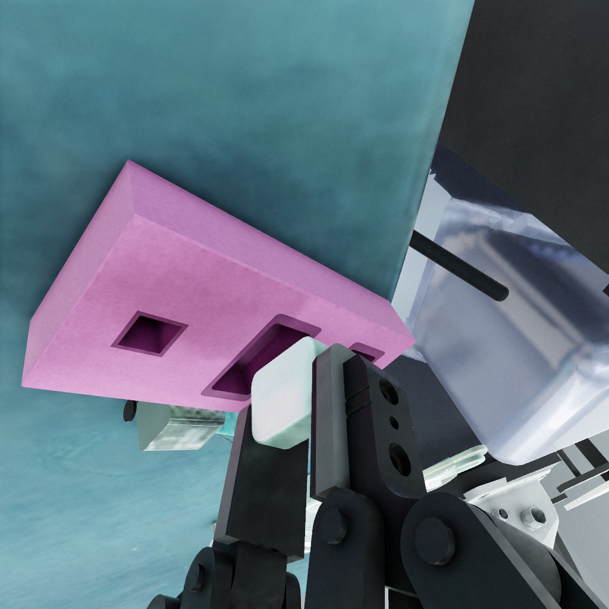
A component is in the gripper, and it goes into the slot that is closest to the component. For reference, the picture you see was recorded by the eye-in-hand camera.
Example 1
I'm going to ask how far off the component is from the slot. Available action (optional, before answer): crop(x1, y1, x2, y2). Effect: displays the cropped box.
crop(170, 270, 410, 510)
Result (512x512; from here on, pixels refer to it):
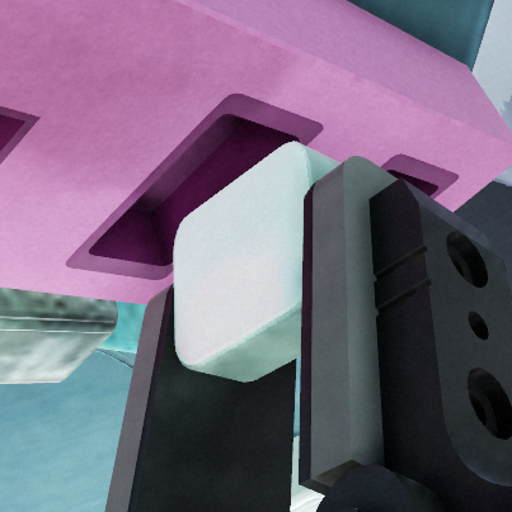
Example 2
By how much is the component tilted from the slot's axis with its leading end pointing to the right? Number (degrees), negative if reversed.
15
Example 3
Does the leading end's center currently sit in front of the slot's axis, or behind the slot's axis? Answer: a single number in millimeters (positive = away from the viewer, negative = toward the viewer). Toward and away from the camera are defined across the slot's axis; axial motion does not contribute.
-6
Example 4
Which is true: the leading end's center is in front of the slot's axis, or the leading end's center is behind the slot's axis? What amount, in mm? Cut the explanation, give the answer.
In front, 6 mm
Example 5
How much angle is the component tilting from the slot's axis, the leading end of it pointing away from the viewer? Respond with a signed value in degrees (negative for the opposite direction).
2
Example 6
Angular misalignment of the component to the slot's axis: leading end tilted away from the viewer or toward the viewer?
Away
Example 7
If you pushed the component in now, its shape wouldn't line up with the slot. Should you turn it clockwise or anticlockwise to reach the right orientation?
Turn it clockwise.
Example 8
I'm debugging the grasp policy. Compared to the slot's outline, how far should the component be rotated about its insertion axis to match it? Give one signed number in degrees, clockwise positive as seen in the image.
2°
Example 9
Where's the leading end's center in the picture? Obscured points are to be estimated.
(258, 194)
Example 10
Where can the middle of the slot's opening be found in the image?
(192, 196)
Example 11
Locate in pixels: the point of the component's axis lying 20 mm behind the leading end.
(268, 334)
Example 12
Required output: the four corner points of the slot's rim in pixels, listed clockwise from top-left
(223, 111), (303, 138), (167, 267), (84, 253)
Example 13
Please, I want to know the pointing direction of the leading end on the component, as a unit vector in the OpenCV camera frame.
[-0.08, -0.74, 0.67]
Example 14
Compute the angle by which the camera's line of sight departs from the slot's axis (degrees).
56°
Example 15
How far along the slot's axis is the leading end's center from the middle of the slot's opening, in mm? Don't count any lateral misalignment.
8 mm
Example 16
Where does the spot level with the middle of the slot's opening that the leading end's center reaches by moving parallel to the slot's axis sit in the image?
(241, 151)
